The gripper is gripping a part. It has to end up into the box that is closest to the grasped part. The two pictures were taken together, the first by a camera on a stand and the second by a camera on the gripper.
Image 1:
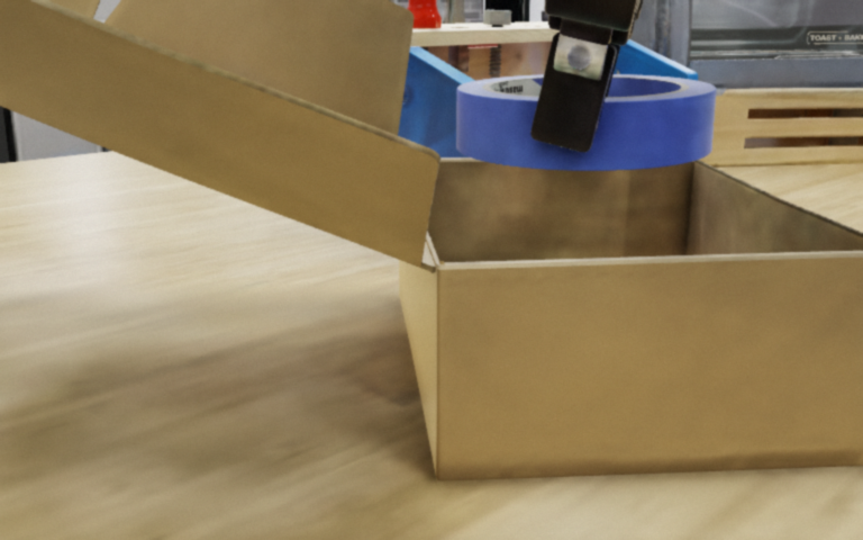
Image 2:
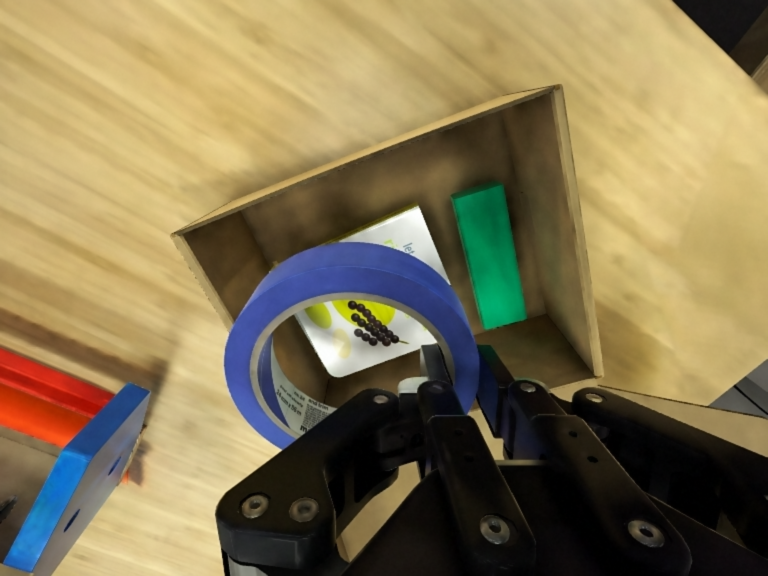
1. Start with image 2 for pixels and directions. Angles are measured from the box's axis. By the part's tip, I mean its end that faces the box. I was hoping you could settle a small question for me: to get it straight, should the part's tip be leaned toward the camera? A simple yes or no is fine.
No
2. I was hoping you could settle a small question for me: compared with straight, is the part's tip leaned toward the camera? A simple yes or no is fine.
Yes
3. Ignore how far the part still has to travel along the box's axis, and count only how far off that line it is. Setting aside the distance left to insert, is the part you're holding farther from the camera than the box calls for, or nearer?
Farther
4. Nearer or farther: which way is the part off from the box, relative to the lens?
Farther
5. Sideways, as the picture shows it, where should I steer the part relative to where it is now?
Further right
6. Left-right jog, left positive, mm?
-24 mm
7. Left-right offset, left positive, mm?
24 mm
